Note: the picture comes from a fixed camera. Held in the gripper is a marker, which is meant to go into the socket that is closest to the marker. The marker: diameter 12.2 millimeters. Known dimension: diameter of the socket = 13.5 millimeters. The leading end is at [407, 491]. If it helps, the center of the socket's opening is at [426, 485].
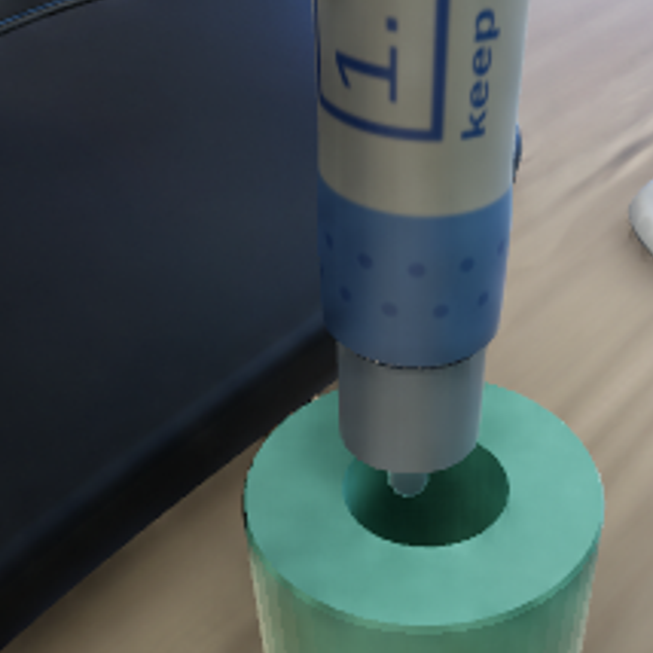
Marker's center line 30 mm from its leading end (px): [419, 123]
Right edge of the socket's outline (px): [509, 486]
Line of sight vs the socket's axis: 45 deg
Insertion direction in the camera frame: [-0.08, 0.71, 0.70]
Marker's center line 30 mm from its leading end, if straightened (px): [405, 131]
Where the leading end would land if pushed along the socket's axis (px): [407, 509]
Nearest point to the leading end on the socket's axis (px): [426, 467]
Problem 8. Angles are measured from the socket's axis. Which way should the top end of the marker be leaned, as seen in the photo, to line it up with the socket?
Left
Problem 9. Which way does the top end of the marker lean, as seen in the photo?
Right
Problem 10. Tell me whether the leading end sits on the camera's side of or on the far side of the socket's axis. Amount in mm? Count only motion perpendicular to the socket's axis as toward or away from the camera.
Camera's side, 3 mm
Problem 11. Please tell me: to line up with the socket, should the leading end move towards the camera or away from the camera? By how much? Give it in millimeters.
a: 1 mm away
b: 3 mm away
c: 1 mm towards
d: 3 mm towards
b
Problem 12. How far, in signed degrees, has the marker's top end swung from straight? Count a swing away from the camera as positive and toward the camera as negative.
+2°
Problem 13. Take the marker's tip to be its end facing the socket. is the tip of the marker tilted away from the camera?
no
